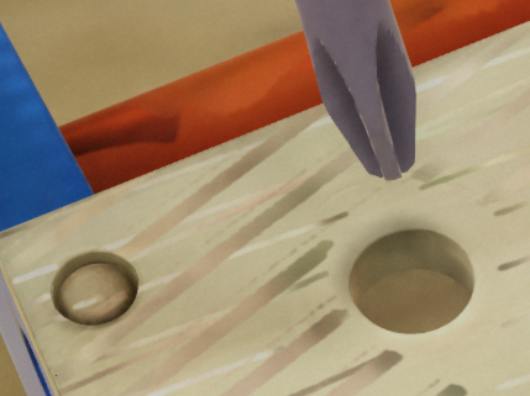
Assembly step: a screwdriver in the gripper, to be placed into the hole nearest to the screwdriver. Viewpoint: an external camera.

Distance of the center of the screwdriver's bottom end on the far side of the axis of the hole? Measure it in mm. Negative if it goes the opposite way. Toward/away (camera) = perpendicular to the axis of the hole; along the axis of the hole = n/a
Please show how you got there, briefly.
Bottom at (392, 169), hole at (412, 280)
Gap along the axis ≈ 27.2 mm
Pushed straight in, it lands at (407, 299)
Its miss has a component of 17.8 px closer to the camera
Scale that way ≈ 7.08 px/mm
Offset = 17.8 / 7.08 = 2.5 mm
=> -2.5
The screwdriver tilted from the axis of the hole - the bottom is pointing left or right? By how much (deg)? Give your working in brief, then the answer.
Bottom at (392, 169)
20 mm back along its center line: (351, 33)
If it were straight, that would be at (380, 61)
The difference has a component of 25.3 px left
At about 9.51 px/mm, that's 25.3 / 9.51 = 2.7 mm
Its tail end leans asin(2.7 / 20) = 8° that way, so its bottom points right
=> 8 degrees right
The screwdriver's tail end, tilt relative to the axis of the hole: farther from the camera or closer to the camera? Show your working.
If it were straight, the screwdriver would be seen about 35° from end-on
It's seen about 49° from end-on
Its tail end leans 49 - 35 = 14° farther from the camera, so its bottom points closer to the camera
=> farther
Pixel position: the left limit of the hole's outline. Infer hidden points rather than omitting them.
(350, 287)
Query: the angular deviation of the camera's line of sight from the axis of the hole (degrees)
32
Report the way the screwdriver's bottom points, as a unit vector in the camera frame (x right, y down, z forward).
[0.27, 0.67, 0.69]
